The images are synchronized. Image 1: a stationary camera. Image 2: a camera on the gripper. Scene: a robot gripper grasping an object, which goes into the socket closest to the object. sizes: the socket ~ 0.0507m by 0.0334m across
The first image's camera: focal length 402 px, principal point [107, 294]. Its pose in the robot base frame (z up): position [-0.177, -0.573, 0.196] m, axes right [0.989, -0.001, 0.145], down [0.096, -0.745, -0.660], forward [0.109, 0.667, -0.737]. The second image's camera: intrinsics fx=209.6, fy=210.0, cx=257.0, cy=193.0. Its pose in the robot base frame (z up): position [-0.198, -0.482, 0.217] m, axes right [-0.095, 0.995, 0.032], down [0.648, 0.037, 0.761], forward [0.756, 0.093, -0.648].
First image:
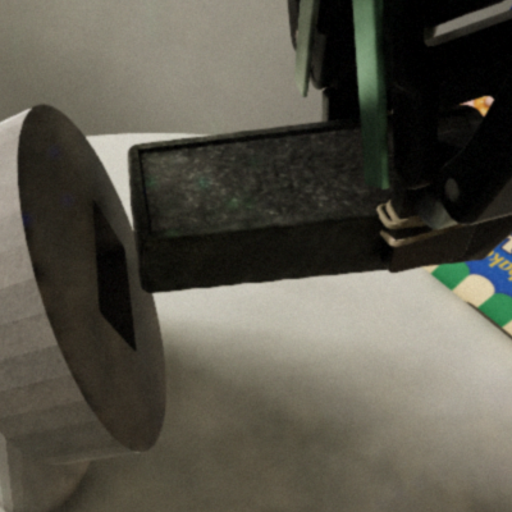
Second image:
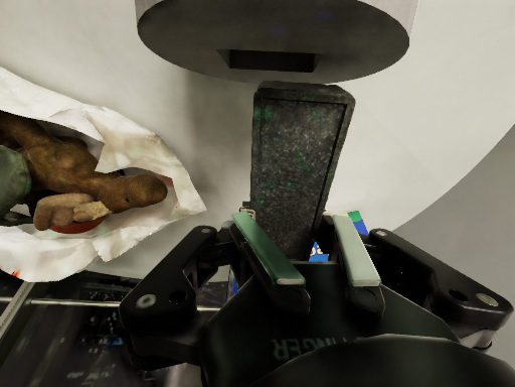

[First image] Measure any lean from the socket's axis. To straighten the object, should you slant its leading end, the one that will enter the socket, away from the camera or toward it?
away
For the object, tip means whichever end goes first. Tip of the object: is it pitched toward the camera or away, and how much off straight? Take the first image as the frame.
Toward, 13°
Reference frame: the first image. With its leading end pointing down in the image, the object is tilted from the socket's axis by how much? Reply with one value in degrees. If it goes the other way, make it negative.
-12
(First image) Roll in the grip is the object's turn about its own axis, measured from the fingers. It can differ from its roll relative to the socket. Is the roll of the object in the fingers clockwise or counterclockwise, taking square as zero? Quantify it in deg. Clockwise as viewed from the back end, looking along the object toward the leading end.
Counterclockwise, 8°
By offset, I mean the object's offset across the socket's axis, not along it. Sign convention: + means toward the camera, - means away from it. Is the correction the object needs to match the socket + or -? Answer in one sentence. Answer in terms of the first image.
The correction is +.
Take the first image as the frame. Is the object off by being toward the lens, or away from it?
Away from the lens, 7.9 mm.
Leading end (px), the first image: [132, 219]
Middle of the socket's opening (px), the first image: [114, 274]
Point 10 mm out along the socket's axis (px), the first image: [139, 266]
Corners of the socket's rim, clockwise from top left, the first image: [92, 196], [124, 248], [136, 353], [99, 312]
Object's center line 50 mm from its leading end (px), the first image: [267, 205]
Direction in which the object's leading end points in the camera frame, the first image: [-0.99, 0.10, 0.06]
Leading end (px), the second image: [302, 85]
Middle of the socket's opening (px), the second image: [270, 62]
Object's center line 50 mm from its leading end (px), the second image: [289, 170]
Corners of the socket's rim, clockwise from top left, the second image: [215, 48], [325, 53], [312, 72], [229, 68]
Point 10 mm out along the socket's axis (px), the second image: [268, 83]
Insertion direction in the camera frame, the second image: [0.06, -0.95, -0.30]
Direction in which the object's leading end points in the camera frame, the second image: [0.05, -0.82, -0.57]
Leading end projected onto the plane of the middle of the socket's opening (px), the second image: [305, 60]
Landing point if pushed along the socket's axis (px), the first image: [105, 229]
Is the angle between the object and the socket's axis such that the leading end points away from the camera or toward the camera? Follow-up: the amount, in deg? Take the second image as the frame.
Toward, 18°
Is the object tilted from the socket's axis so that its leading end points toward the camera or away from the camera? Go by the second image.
Toward
